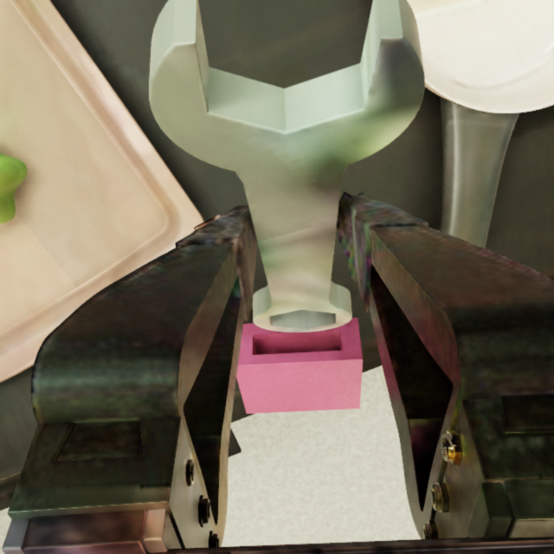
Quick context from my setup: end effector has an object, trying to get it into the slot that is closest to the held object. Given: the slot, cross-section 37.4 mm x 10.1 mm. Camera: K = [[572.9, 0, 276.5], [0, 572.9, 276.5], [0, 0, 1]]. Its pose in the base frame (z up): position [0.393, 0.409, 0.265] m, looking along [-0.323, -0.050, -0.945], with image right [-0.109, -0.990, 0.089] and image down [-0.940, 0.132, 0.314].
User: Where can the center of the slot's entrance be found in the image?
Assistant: (296, 342)

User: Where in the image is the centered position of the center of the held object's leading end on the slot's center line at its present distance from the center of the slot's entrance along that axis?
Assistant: (295, 325)

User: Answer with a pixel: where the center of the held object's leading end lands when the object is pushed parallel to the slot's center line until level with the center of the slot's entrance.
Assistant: (304, 337)

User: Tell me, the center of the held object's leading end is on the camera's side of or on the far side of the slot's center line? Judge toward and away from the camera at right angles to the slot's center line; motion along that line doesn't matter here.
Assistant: Far side

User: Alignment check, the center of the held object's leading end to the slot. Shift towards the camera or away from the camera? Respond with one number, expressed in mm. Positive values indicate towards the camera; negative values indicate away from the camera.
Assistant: 2

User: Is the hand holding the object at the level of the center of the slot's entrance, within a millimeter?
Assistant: No

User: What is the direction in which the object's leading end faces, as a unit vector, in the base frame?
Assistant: [-0.62, -0.06, -0.78]

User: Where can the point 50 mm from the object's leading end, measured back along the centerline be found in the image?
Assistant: (300, 280)

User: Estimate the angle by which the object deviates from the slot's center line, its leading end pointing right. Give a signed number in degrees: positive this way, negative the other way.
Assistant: 0

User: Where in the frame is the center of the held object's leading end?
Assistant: (302, 321)

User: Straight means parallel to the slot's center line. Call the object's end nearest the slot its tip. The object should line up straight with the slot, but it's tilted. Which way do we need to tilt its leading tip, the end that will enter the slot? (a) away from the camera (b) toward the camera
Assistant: b

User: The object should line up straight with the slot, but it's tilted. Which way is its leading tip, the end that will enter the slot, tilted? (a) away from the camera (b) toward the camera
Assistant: a

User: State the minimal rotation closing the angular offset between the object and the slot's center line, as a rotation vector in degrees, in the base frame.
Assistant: [0, 20, -2]

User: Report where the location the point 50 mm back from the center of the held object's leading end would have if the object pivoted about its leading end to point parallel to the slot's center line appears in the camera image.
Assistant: (295, 235)

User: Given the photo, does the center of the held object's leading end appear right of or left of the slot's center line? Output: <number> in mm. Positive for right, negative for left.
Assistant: 3

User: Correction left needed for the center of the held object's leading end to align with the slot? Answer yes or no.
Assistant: Yes

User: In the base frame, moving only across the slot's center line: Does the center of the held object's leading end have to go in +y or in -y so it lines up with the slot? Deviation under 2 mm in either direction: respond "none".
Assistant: +y

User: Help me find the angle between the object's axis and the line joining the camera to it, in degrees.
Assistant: 15°

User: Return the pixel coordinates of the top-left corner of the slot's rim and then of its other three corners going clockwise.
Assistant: (252, 334), (340, 329), (342, 350), (252, 355)

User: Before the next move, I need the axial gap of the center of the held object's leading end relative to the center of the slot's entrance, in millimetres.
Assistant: 12 mm
